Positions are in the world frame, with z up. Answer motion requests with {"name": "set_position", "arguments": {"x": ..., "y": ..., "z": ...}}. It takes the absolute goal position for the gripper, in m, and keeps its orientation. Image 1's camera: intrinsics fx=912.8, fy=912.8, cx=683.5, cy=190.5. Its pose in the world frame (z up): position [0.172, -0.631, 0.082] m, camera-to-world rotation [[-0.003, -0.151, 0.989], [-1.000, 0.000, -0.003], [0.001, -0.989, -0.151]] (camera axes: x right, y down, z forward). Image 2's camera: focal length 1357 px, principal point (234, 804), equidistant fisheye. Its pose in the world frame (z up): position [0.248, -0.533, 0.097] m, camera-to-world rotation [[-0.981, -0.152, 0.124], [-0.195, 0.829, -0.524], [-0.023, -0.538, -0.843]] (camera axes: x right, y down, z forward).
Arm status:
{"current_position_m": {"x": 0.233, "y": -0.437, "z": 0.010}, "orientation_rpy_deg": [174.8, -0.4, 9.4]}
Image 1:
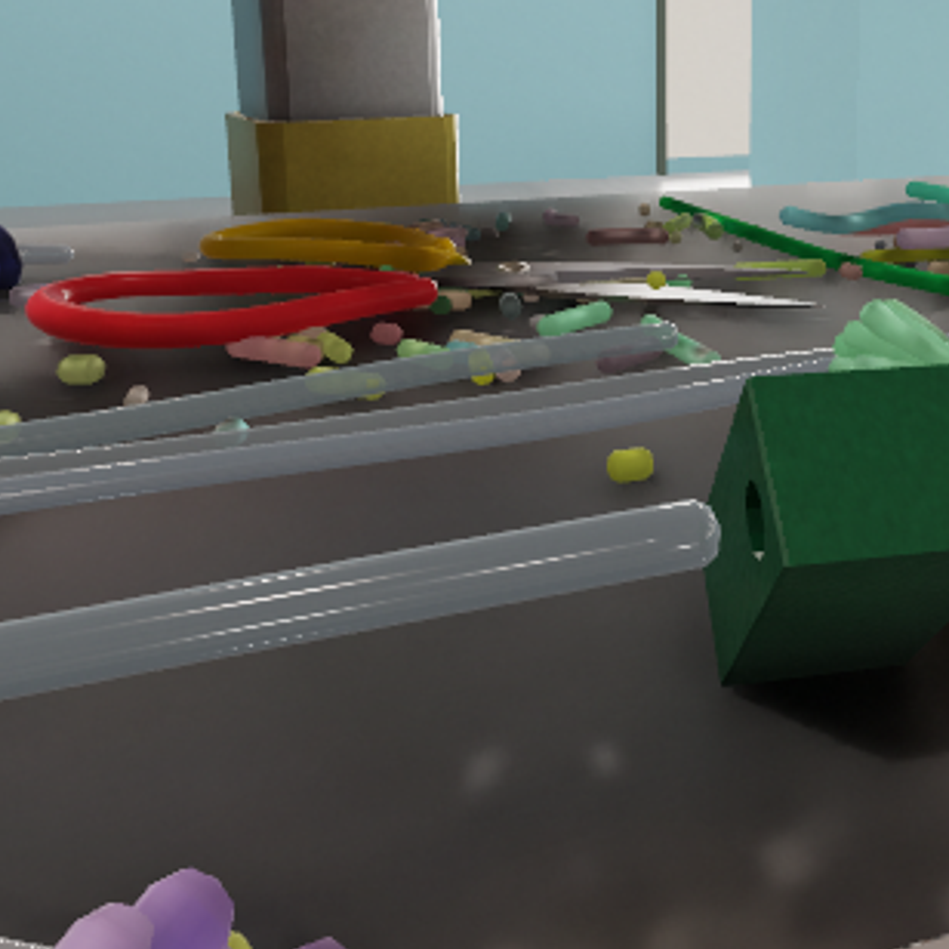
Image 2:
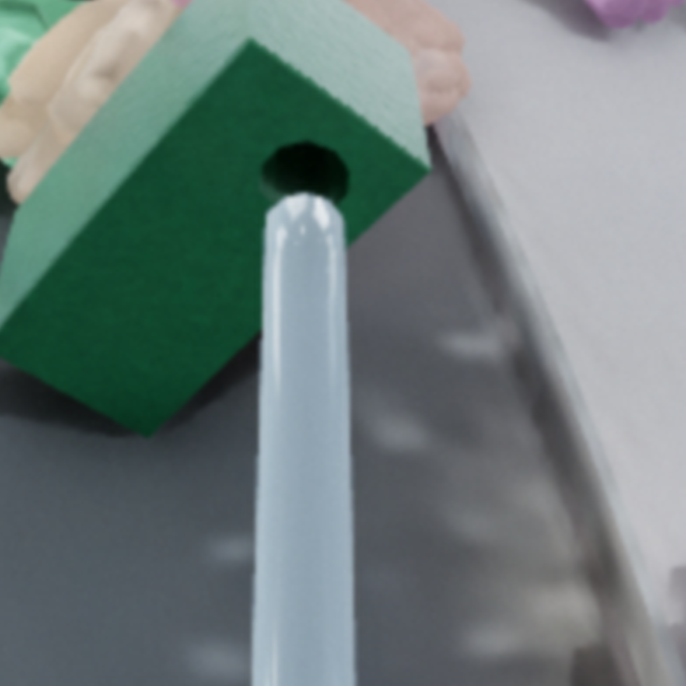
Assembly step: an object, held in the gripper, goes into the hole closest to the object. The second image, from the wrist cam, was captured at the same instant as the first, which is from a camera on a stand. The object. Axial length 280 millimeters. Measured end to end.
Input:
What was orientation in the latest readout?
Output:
[174.8, -0.4, 9.4]
